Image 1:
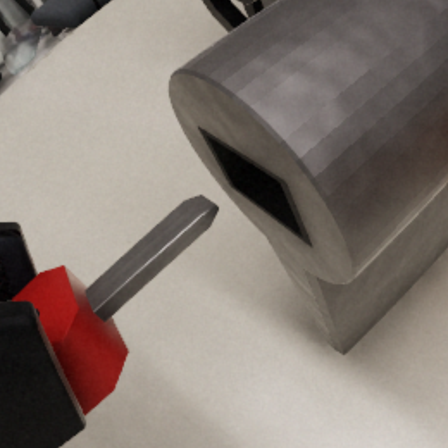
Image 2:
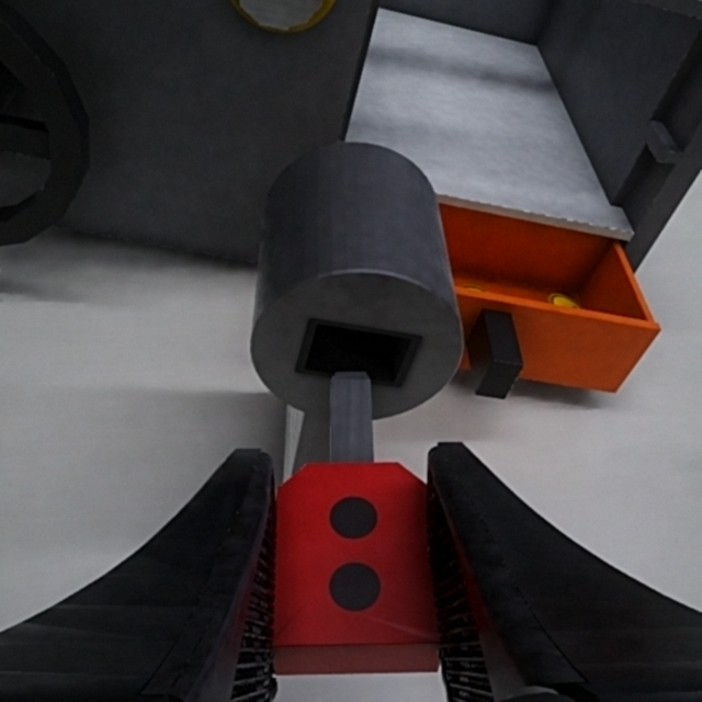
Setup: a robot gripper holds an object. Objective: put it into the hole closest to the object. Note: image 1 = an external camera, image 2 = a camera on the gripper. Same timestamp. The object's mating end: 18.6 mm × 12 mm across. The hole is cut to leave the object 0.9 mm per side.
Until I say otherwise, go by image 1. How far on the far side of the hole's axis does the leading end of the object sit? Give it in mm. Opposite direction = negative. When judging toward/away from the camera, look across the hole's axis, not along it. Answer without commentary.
0.5
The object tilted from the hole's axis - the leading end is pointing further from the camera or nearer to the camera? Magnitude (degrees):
Nearer, 1 deg
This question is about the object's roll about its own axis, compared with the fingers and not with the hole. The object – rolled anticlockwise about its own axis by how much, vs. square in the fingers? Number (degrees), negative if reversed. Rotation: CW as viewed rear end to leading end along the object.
0
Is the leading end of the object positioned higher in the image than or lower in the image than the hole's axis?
Higher
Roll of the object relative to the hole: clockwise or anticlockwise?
Anticlockwise
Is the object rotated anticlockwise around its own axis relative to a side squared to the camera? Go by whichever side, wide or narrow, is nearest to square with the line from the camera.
No
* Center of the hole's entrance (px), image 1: [253, 184]
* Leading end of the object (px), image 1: [210, 201]
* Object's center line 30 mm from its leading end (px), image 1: [77, 321]
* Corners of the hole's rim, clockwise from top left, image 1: [205, 134], [279, 182], [303, 238], [233, 186]
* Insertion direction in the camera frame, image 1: [0.75, -0.65, 0.16]
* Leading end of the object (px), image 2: [350, 373]
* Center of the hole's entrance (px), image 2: [357, 354]
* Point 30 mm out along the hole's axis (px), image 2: [362, 469]
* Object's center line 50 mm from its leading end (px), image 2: [355, 609]
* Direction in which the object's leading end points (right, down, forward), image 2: [-0.02, -0.73, 0.68]
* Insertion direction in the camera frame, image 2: [-0.03, -0.71, 0.71]
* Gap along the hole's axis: 7.3 mm
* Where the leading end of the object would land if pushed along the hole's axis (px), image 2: [349, 348]
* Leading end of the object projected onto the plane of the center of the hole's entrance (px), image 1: [243, 173]
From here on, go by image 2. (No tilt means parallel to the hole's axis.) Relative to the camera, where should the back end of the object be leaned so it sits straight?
Toward the camera
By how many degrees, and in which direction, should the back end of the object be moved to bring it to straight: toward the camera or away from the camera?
2°, toward the camera
